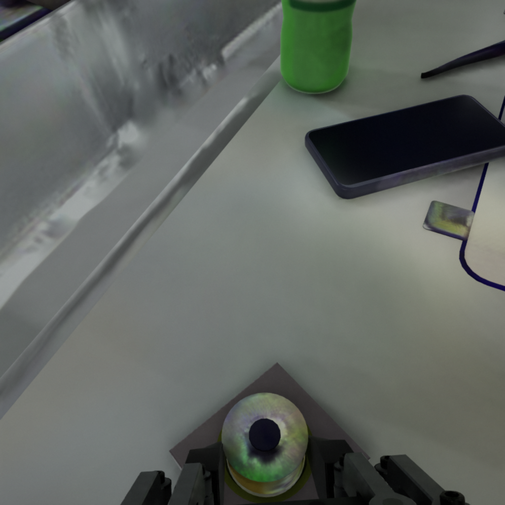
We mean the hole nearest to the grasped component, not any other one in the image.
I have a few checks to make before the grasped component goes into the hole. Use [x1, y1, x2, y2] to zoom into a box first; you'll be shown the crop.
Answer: [210, 335, 380, 505]
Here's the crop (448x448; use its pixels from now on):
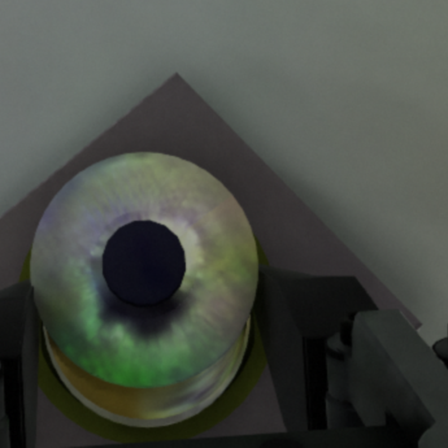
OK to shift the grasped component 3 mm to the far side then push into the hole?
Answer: Yes. It's already straight, so go ahead.
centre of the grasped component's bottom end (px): (146, 313)
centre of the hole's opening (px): (145, 300)
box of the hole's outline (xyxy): [33, 190, 259, 425]
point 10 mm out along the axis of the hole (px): (144, 283)
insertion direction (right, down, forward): [0.04, 0.64, 0.77]
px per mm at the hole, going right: 5.4
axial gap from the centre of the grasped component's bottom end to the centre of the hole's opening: 2 mm
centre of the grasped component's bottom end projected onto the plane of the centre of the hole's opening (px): (146, 317)
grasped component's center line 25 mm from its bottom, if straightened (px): (143, 267)
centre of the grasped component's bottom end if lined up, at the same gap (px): (145, 297)
